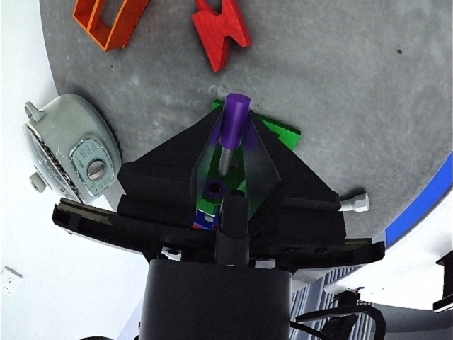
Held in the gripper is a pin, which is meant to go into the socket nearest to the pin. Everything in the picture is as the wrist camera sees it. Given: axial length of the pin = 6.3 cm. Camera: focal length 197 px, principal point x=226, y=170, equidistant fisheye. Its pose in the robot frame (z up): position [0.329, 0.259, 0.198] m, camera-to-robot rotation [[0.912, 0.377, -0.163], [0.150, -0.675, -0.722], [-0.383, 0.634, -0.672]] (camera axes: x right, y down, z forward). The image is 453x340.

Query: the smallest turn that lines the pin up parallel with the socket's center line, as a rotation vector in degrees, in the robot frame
[4, 0, -1]
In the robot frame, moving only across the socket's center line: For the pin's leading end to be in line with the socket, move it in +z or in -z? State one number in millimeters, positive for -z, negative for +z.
-14.1
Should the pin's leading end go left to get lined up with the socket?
yes
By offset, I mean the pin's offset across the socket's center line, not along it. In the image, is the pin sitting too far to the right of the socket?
Yes
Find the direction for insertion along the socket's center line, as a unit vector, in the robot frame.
[0.00, -1.00, 0.01]
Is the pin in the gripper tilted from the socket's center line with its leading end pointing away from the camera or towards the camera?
towards
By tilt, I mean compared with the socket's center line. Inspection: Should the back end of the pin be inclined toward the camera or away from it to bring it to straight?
The back end should be inclined 5° toward the camera.
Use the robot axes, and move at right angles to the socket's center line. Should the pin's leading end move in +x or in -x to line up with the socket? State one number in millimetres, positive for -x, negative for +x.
-0.1
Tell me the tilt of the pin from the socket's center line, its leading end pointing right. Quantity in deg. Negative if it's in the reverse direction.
0
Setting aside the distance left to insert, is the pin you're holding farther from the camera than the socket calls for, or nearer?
Farther
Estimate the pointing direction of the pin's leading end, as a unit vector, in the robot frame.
[0.02, -1.00, 0.09]
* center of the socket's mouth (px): x=214, y=188
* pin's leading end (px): x=222, y=174
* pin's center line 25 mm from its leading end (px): x=228, y=148
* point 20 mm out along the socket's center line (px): x=218, y=169
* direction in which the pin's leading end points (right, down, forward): [-0.17, 0.74, 0.66]
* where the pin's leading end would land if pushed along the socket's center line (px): x=222, y=175
